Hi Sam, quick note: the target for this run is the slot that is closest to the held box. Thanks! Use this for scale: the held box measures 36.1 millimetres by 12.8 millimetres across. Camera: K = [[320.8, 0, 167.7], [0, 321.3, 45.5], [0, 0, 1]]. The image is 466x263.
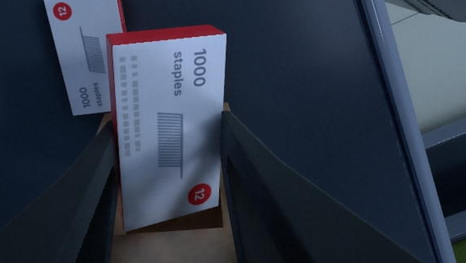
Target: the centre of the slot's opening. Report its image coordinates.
[168, 209]

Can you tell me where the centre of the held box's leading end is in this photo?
[167, 205]

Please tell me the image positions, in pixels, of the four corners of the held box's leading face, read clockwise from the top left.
[117, 205], [204, 183], [218, 206], [123, 233]

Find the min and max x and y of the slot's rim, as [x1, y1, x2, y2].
[109, 187, 227, 235]

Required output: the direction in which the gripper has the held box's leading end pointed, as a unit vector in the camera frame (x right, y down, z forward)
[0.01, 0.95, 0.30]

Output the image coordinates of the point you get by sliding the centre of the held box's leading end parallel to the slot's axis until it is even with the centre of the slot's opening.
[168, 210]

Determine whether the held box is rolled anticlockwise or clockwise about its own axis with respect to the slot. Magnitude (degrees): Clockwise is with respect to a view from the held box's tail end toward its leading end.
20° anticlockwise

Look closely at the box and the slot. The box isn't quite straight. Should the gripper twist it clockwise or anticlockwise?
clockwise

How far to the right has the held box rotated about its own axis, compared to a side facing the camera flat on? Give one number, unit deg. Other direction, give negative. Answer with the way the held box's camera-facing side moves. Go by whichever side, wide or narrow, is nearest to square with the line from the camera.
18

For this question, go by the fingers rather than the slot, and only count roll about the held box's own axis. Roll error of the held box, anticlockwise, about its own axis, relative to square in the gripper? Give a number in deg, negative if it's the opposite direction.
17

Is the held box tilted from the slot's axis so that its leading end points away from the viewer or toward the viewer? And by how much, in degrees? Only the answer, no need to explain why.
1° toward

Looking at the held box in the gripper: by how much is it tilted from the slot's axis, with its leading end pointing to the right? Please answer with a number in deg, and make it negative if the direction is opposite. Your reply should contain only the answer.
-6

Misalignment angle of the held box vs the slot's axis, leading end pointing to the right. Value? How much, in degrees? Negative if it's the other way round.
-6

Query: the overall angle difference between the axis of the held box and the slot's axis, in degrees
6
